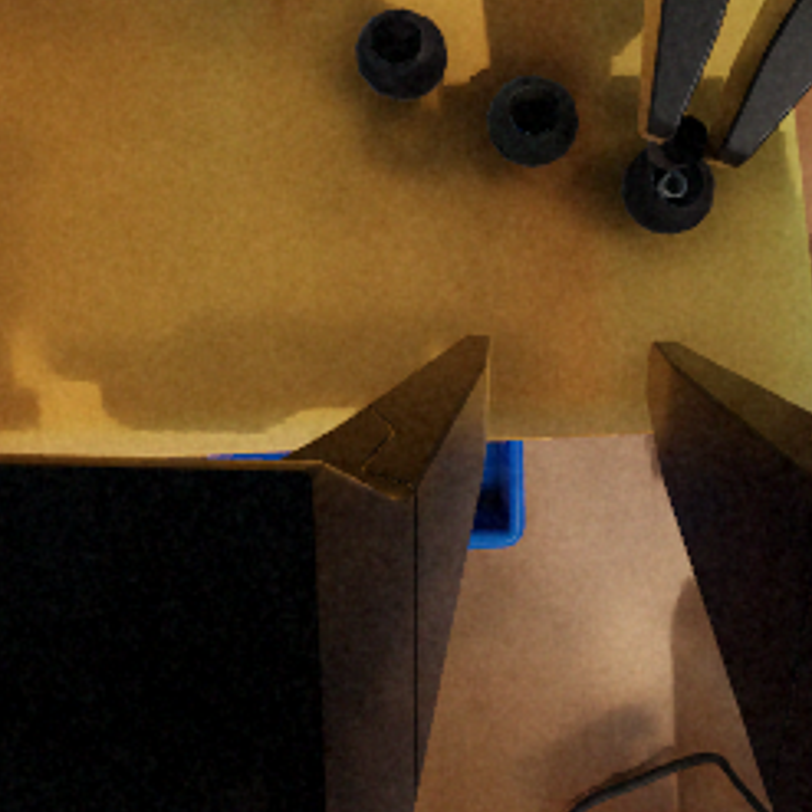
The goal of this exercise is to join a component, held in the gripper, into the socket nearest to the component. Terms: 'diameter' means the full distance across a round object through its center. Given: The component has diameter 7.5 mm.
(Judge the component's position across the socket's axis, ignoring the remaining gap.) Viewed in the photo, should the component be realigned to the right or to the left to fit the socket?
Right
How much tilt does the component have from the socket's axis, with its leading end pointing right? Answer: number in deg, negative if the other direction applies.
4
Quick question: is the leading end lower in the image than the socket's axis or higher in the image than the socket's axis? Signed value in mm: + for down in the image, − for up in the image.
-3.8
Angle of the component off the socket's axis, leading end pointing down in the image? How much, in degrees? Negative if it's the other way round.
-10
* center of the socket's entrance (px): [677, 181]
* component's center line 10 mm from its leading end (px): [681, 141]
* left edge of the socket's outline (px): [652, 180]
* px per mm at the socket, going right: 5.4
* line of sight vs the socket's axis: 20°
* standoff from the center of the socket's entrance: 9.5 mm
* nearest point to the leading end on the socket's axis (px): [693, 169]
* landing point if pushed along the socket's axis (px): [655, 160]
